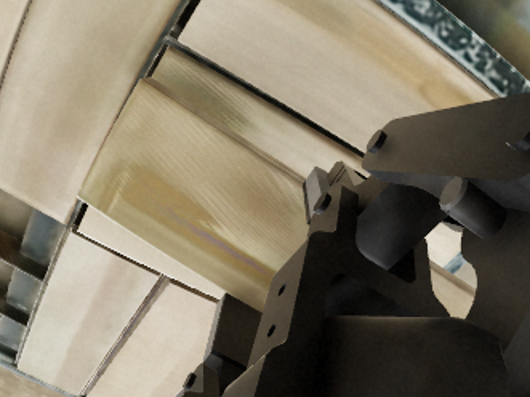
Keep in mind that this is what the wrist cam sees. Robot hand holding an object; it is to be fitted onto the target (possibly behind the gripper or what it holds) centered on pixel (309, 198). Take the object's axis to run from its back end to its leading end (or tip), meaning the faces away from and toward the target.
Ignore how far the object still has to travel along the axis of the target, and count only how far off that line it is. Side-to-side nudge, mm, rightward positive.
4 mm
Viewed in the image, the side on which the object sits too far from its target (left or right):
Left
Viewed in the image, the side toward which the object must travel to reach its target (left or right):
Right
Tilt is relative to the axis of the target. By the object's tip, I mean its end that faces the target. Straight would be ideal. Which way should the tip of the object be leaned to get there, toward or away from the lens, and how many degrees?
Toward the lens, 18°
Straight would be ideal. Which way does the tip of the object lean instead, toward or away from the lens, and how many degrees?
Away from the lens, 18°
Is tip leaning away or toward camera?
away
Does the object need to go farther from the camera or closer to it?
Closer to the camera, by 2 mm.
